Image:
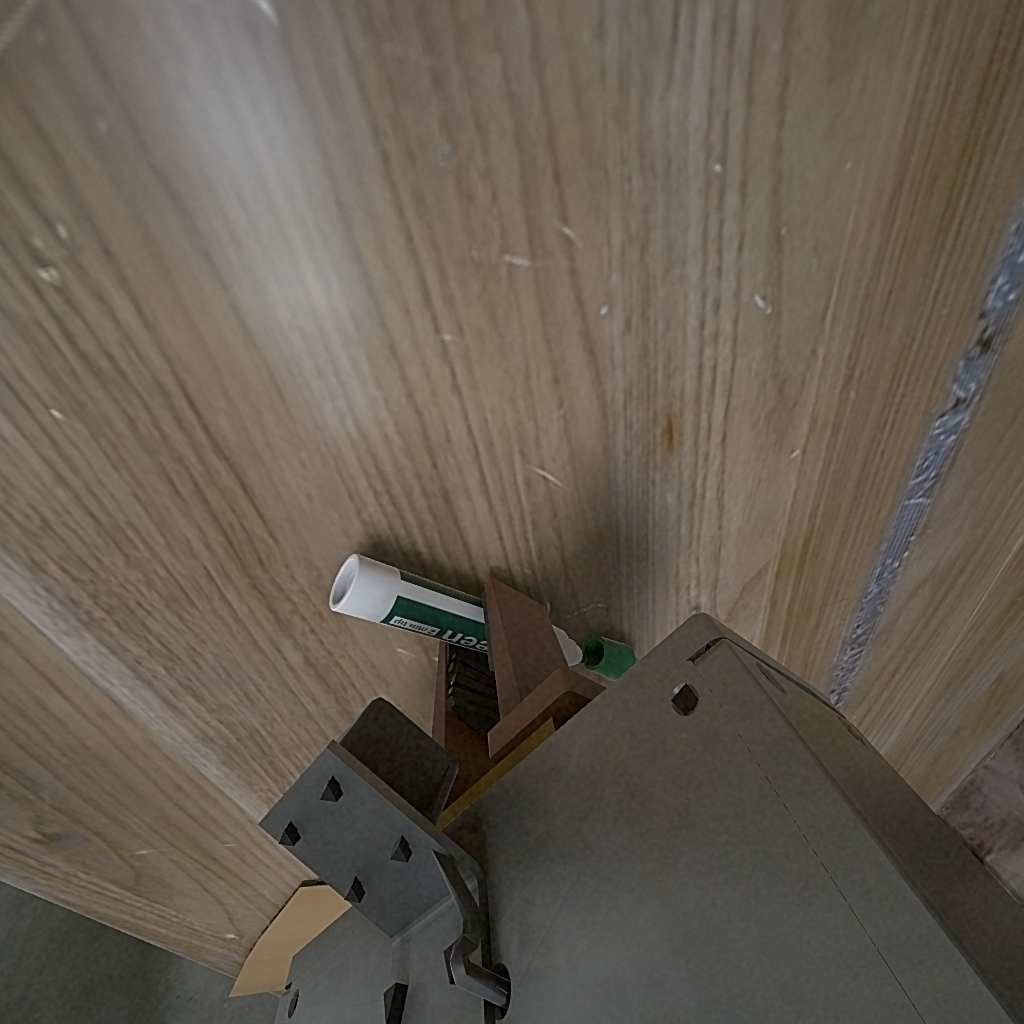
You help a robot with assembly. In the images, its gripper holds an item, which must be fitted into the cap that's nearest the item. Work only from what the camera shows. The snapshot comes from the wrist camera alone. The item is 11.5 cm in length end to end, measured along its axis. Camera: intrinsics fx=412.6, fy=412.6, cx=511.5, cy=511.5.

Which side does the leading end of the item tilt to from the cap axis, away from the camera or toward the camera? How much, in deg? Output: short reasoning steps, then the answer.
Leading end at (586, 659)
50 mm back along its center line: (504, 632)
If it were straight, that would be at (497, 627)
The difference has a component of 6.9 px toward the camera
At about 1.37 px/mm, that's 6.9 / 1.37 = 5.0 mm
Its rear end leans asin(5.0 / 50) = 6° that way, so its leading end points away from the camera
Final answer: Away, 6°

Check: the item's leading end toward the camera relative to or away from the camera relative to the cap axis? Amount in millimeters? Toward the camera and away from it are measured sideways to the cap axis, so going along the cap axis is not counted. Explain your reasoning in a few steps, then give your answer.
Leading end at (586, 659), cap at (593, 652)
Gap along the axis ≈ 4.5 mm
Pushed straight in, it lands at (593, 661)
Its miss has a component of 2.4 px toward the camera
Scale that way ≈ 1.6 px/mm
Offset = 2.4 / 1.6 = 1.5 mm
Final answer: Toward, 1.5 mm

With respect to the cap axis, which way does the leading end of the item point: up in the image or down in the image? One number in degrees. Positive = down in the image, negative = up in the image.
-1
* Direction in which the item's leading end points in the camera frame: [0.74, 0.40, 0.55]
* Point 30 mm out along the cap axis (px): (544, 634)
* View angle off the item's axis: 40°
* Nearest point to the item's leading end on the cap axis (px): (586, 650)
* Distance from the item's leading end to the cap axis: 4.0 mm
